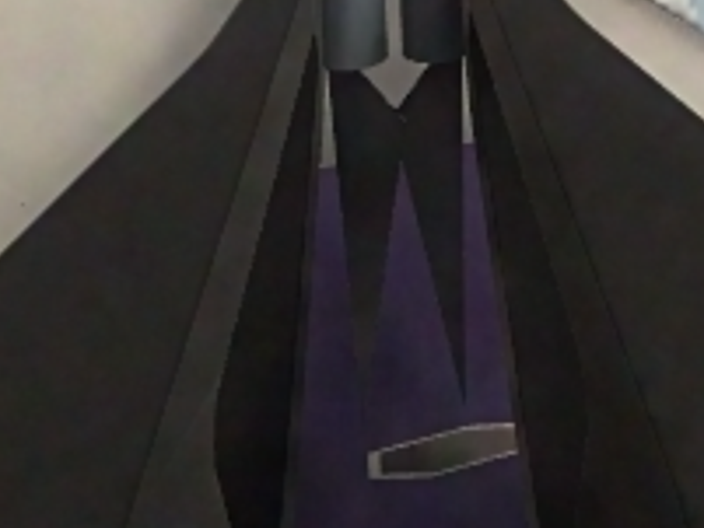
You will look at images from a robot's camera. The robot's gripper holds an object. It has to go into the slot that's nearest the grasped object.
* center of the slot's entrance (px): (451, 450)
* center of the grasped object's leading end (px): (414, 414)
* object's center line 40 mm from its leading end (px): (396, 71)
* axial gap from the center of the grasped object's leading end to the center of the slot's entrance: 2.6 mm
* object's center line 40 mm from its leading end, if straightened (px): (397, 115)

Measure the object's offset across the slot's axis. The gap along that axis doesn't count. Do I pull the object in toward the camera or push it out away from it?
Pull it in toward the camera, 2.4 mm.

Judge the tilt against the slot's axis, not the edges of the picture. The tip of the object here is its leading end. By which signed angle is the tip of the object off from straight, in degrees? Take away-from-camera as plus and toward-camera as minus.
-16°

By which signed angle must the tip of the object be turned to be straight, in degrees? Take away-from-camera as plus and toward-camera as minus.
+16°
